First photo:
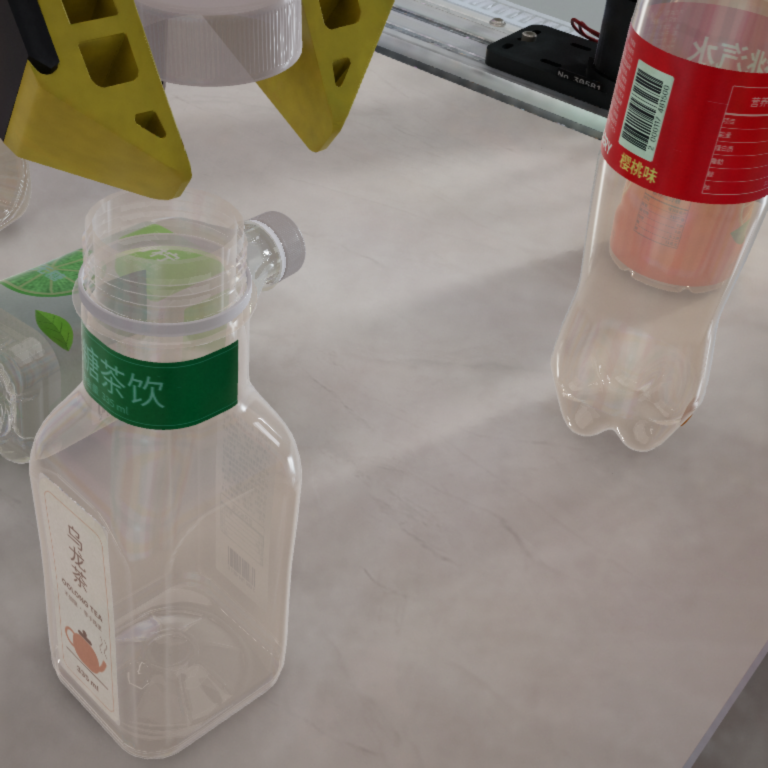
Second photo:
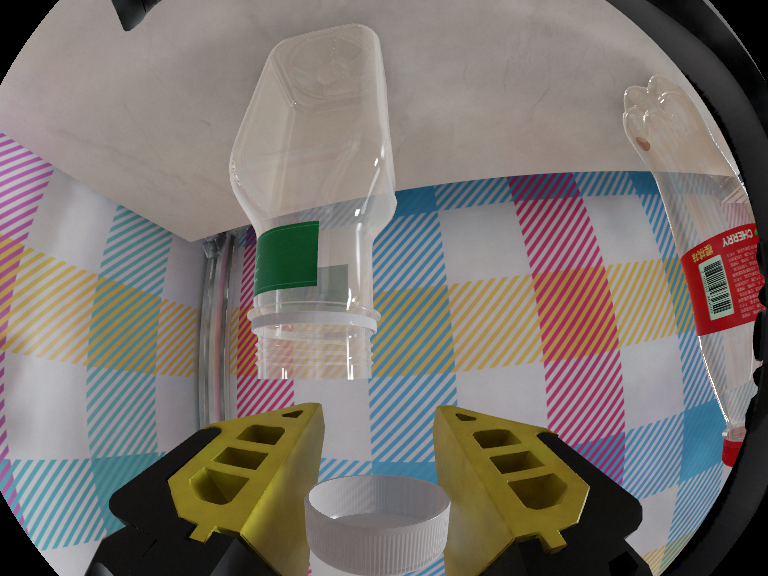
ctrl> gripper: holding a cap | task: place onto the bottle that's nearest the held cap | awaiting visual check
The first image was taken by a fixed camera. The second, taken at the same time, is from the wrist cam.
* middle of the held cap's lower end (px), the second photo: (377, 496)
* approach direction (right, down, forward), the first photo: [-0.10, 0.79, 0.60]
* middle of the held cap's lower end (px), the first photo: (211, 47)
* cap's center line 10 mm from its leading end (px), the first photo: (209, 3)
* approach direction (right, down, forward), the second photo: [-0.05, -0.96, 0.28]
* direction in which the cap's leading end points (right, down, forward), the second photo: [0.02, -0.96, 0.29]
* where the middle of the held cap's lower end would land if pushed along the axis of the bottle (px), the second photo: (371, 378)
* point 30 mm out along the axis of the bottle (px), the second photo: (319, 471)
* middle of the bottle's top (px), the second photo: (314, 379)

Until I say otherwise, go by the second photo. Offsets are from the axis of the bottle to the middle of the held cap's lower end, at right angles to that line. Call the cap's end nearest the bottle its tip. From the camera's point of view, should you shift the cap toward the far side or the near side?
The far side

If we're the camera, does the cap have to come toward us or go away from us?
away from us
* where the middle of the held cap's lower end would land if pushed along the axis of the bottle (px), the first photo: (209, 185)
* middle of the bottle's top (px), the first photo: (165, 222)
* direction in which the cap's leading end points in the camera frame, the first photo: [-0.05, 0.77, 0.63]
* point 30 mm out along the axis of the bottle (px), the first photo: (164, 98)

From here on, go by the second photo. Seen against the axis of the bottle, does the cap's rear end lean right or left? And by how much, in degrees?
4° left

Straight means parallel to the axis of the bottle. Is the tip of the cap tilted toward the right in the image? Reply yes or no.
yes

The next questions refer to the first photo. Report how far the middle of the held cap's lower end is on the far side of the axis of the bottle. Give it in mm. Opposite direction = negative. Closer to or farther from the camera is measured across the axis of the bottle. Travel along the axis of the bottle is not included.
18

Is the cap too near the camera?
No
